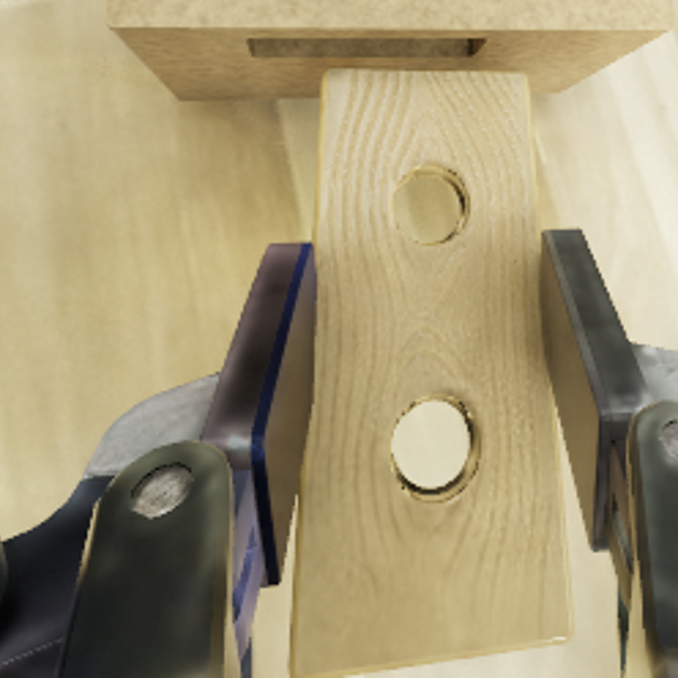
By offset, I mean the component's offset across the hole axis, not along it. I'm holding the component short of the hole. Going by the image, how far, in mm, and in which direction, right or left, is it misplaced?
11 mm, right
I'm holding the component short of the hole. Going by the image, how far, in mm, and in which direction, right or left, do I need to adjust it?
11 mm, left
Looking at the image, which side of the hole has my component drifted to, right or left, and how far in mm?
Right, 11 mm
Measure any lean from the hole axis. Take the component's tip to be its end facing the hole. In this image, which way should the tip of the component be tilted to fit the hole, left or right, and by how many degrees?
Left, 1.9 degrees
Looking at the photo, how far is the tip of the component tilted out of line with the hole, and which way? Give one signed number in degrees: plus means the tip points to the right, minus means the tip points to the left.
1.9°
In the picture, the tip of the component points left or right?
right
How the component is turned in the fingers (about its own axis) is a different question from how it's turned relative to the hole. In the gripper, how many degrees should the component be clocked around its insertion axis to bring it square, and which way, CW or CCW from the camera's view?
6.8° CCW
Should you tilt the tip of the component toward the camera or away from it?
toward
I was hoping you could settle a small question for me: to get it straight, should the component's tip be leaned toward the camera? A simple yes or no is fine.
Yes
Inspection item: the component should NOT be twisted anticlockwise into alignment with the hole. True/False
True
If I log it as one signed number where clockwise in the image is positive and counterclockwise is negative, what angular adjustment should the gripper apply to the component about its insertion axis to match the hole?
3.0°
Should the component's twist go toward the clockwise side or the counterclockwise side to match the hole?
clockwise
